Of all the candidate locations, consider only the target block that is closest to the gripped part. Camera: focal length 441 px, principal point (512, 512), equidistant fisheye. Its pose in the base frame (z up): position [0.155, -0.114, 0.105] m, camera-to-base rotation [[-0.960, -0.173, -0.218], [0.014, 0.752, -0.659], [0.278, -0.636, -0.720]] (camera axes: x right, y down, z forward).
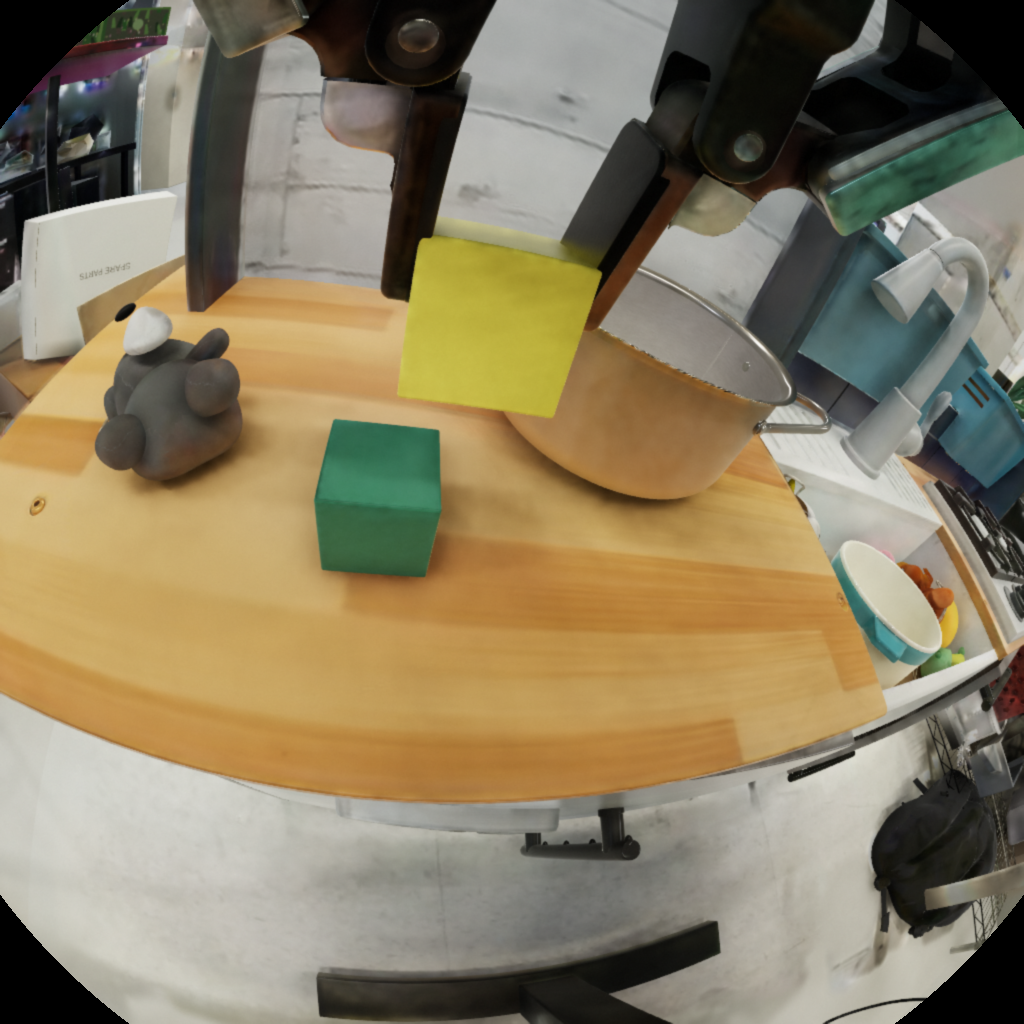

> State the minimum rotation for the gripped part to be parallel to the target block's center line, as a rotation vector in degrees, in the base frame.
[-5, -2, 0]
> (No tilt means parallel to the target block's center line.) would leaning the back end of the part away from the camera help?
no
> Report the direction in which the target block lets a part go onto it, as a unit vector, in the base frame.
[0.00, 0.00, -1.00]
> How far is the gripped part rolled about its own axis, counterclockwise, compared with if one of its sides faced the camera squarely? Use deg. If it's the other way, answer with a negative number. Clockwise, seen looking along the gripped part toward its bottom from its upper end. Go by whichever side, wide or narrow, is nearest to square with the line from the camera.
7
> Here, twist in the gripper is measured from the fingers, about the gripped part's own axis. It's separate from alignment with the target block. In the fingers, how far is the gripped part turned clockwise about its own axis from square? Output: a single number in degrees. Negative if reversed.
2
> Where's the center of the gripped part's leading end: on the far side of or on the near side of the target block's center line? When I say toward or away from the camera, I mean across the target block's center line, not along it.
far side
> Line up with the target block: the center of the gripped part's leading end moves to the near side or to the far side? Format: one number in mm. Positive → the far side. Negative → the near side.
-0.9
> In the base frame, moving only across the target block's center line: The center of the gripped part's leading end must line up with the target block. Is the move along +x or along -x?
+x
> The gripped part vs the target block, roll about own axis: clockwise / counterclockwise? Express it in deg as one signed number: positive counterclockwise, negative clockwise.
-3
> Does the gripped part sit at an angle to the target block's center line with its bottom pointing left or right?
right
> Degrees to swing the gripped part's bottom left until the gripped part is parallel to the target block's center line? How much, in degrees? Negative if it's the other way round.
2
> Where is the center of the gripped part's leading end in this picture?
(474, 373)
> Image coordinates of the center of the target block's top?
(382, 460)
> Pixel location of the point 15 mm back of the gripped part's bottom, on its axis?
(489, 306)
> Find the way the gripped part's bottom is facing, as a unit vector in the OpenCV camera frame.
[-0.23, 0.71, 0.66]
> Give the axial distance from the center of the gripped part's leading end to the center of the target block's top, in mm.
28.2
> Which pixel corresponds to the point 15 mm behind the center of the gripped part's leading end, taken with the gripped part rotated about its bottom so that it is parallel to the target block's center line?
(492, 309)
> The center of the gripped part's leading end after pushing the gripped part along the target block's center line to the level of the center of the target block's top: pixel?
(448, 469)
